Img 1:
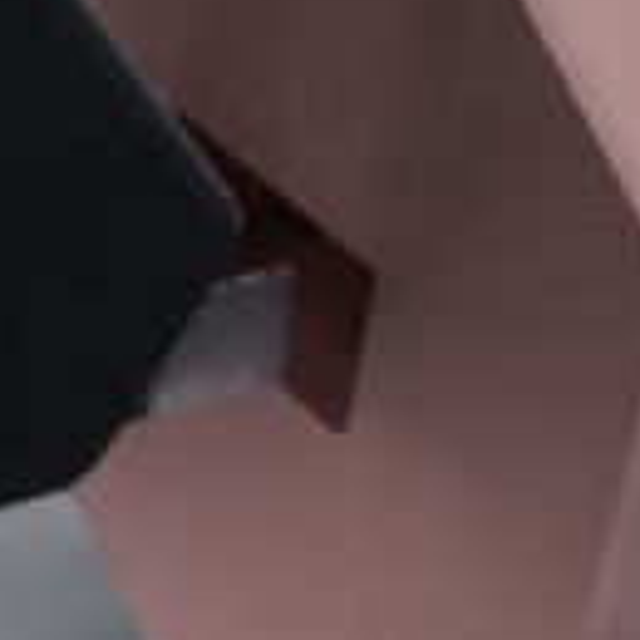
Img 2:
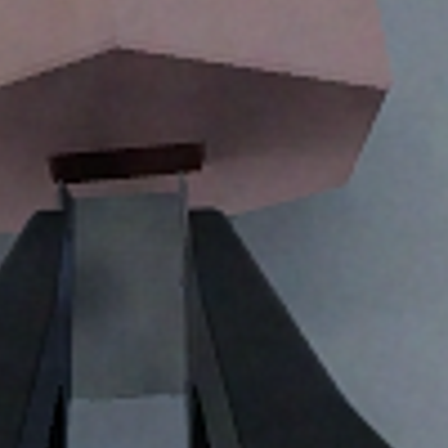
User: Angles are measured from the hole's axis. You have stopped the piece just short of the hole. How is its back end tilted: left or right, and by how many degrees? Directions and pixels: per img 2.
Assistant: Left, 4°
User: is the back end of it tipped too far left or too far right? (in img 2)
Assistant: left
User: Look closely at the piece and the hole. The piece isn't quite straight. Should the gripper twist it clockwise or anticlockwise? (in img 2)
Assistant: clockwise
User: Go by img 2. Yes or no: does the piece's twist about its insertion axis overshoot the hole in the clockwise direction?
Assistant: No
